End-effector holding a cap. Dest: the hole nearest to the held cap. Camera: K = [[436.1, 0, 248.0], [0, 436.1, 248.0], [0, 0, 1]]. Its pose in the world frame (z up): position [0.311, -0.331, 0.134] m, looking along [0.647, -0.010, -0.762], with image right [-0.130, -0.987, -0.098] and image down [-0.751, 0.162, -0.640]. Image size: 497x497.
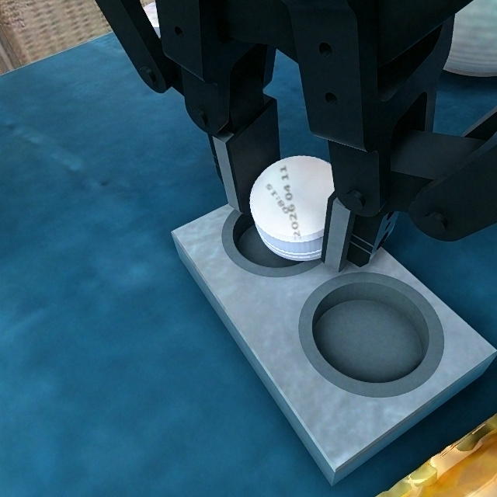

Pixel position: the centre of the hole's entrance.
(278, 230)
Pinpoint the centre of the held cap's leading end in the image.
(303, 218)
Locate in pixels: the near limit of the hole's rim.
(279, 267)
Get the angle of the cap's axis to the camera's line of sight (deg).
28 degrees
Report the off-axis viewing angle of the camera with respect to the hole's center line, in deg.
42 degrees
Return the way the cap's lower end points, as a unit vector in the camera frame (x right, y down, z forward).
[0.18, 0.40, 0.90]
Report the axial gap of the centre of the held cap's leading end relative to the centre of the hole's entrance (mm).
5.3 mm
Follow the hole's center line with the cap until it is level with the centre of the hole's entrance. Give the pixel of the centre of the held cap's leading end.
(303, 228)
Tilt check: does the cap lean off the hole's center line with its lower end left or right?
Right
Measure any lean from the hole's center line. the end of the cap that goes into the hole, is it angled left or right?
right
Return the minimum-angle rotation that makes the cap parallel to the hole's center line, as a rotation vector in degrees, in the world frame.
[7, 15, 0]
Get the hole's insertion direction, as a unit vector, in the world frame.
[0.00, 0.00, -1.00]
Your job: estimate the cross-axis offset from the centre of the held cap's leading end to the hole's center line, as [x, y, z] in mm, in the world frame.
[0.7, 8.9, 0.0]
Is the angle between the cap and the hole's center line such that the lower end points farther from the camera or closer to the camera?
Farther
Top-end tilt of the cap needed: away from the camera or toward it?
The top end needs tilting 16° away from the camera.
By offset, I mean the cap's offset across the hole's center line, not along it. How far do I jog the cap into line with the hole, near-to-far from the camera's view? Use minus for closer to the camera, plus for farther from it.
-0.8 mm
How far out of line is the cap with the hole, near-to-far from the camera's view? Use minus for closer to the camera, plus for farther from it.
+0.8 mm
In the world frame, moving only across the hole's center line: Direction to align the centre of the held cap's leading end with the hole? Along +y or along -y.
+y
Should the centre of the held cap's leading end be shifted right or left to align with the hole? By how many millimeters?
Left, 8.9 mm
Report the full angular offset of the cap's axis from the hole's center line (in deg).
17 degrees
